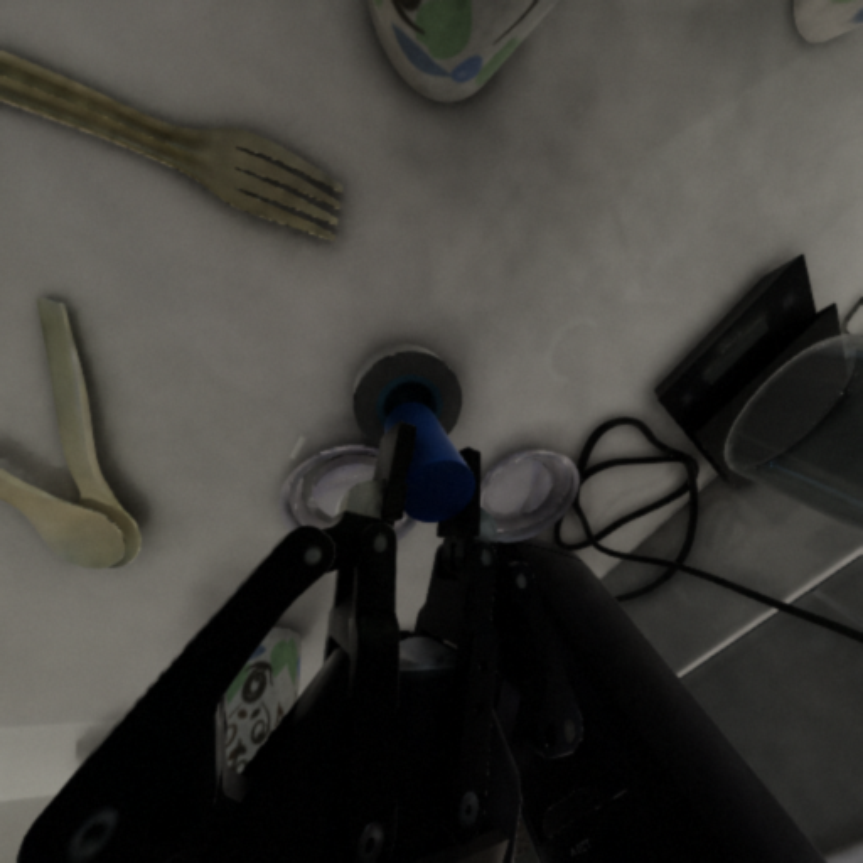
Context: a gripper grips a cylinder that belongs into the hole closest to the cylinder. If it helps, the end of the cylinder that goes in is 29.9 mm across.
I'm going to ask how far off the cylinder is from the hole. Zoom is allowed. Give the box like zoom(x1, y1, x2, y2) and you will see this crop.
zoom(310, 330, 520, 540)
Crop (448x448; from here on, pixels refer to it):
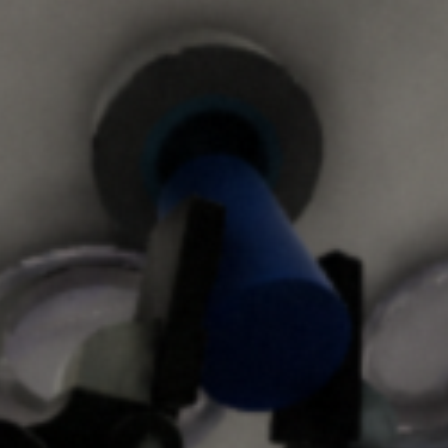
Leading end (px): (214, 206)
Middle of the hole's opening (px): (213, 165)
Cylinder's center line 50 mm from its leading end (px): (260, 316)
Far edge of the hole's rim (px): (232, 212)
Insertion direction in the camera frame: [-0.24, -0.45, 0.86]
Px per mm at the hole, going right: 3.7
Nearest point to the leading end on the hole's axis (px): (216, 172)
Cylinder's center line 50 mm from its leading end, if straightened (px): (258, 321)
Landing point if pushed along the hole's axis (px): (211, 199)
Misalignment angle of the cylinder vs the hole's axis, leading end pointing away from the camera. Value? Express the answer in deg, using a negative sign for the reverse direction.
1
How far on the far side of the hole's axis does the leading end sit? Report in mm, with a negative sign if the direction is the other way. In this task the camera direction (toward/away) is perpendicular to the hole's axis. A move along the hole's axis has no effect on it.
9
